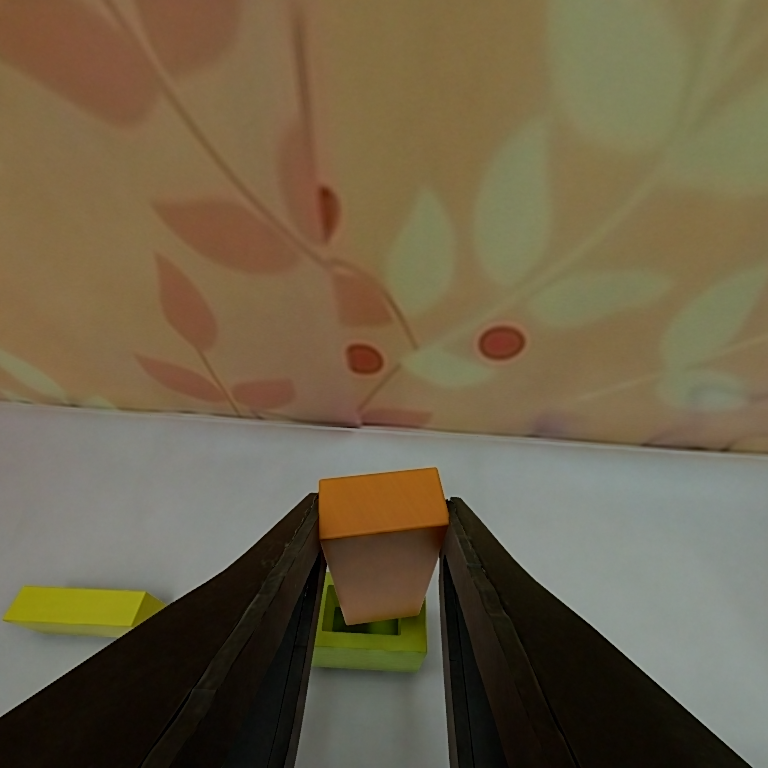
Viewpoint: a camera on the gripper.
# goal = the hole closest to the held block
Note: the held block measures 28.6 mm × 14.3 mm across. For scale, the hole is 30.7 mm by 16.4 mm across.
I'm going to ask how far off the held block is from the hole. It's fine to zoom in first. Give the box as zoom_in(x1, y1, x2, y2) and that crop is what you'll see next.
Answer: zoom_in(270, 460, 500, 690)
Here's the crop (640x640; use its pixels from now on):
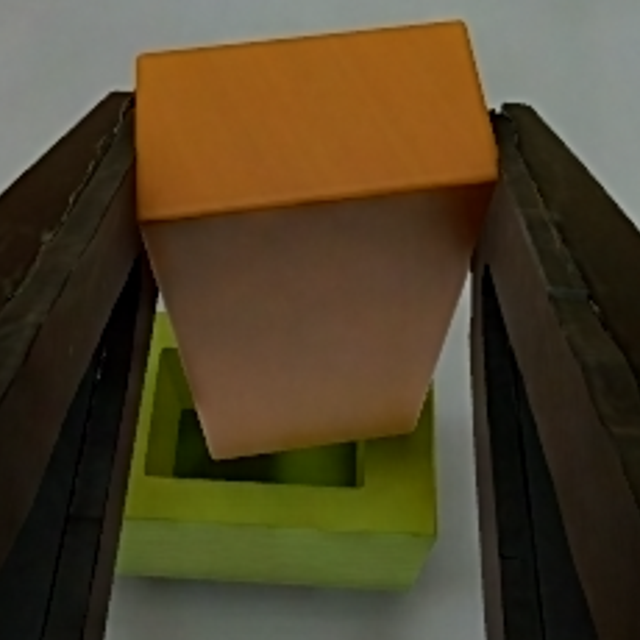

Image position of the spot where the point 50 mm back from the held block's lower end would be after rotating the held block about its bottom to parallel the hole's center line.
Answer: [309, 263]

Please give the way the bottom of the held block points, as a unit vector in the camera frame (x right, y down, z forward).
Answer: [-0.01, 0.68, 0.73]

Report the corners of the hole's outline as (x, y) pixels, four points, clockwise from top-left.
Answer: [160, 346], [366, 357], [364, 488], [142, 476]

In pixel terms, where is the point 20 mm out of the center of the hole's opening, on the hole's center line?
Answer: [253, 375]

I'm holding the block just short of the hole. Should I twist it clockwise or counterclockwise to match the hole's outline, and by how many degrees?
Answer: Clockwise, 10 degrees.

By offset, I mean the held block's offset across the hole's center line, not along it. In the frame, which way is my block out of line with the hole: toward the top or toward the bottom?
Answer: top

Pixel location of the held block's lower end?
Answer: [308, 389]

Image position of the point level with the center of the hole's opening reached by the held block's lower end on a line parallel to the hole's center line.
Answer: [308, 394]

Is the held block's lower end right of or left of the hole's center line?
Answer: right

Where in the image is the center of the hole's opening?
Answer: [258, 414]

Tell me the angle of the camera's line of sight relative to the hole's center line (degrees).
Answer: 13 deg

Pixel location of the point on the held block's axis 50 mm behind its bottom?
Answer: [310, 272]

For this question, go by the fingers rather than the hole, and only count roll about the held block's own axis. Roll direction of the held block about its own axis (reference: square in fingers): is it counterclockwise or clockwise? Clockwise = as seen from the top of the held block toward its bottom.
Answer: counterclockwise

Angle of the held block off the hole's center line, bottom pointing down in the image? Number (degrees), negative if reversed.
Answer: -1
